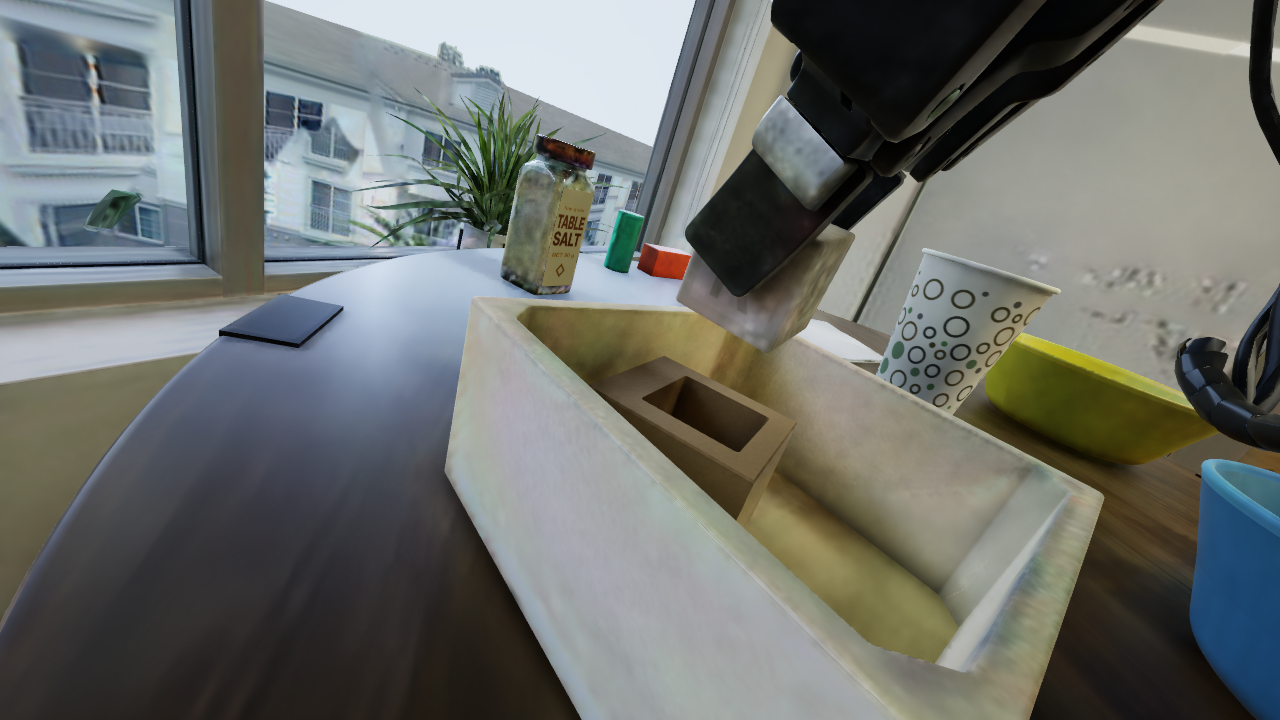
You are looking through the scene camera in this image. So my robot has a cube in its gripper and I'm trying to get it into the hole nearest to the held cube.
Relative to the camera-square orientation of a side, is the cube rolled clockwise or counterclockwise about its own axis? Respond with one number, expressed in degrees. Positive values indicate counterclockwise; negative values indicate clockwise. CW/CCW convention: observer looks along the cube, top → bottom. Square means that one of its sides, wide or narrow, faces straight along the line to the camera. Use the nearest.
-17.4
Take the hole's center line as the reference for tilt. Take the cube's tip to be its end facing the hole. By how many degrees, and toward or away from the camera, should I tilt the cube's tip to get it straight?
8.8 degrees, toward the camera.
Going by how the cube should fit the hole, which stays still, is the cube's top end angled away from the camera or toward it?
The top end is angled 8.8 degrees toward the camera.
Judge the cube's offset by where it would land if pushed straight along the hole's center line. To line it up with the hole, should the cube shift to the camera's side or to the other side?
the camera's side
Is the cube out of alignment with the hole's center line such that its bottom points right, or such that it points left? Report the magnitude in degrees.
Left, 2.8°
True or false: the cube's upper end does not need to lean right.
true
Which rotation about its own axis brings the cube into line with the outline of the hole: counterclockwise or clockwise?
Counterclockwise
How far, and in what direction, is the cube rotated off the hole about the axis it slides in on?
3.7 degrees clockwise
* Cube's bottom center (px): [742, 315]
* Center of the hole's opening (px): [708, 409]
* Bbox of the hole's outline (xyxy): [640, 375, 770, 453]
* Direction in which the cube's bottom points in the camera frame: [-0.28, 0.81, 0.51]
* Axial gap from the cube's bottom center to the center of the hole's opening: 30.5 mm
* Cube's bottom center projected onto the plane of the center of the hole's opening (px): [706, 406]
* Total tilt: 9.3°
